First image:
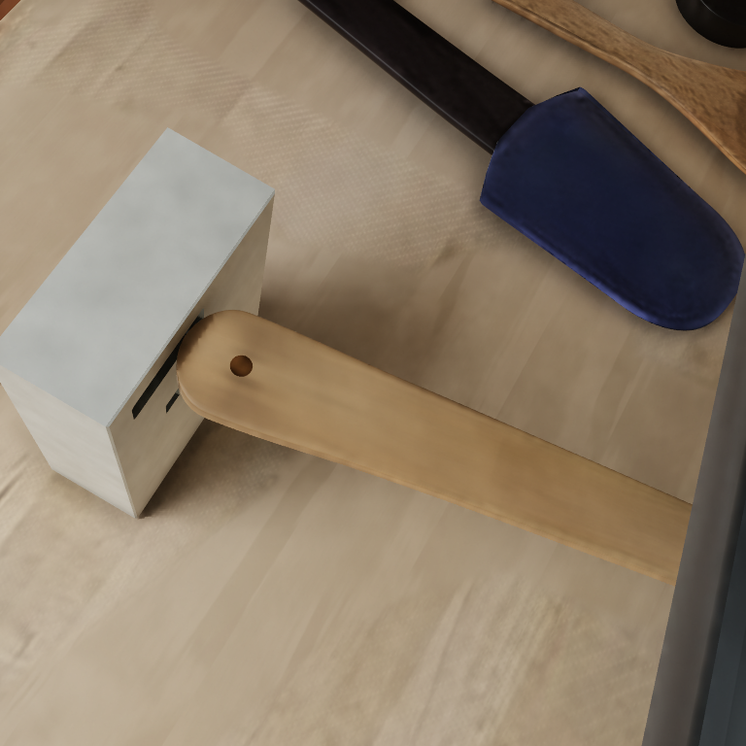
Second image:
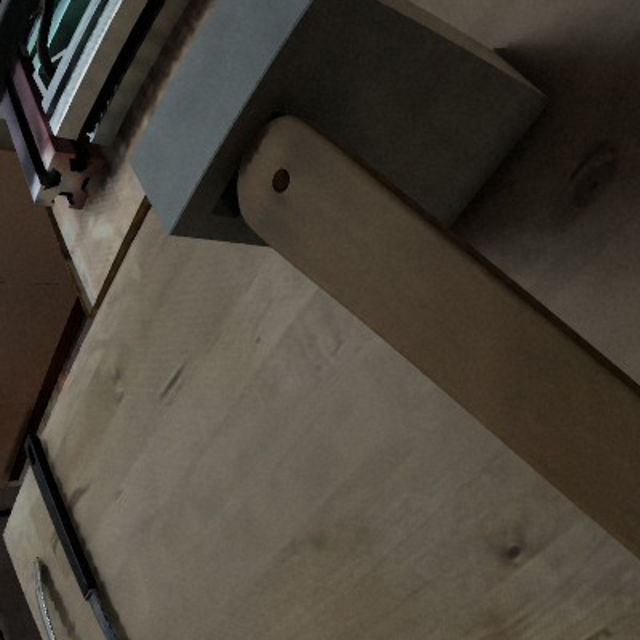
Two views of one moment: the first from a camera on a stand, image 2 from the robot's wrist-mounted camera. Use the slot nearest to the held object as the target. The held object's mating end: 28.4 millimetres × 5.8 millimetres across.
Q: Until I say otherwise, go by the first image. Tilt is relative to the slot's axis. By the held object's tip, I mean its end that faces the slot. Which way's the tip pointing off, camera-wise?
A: Toward the camera.
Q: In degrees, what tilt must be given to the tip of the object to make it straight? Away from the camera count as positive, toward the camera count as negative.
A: +5.1°
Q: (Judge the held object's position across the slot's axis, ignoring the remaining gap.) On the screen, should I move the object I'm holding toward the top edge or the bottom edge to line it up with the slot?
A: bottom
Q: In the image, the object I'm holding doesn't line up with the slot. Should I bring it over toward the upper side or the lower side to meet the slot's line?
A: lower
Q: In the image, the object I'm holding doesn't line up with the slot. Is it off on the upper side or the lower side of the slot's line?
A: upper
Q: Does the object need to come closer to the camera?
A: No.
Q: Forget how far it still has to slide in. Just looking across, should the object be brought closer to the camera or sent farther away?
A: farther away
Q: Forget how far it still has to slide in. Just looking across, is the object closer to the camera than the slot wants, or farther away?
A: closer
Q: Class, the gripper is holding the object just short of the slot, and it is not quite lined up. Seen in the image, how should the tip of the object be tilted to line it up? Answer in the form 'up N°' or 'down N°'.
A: up 8.6°
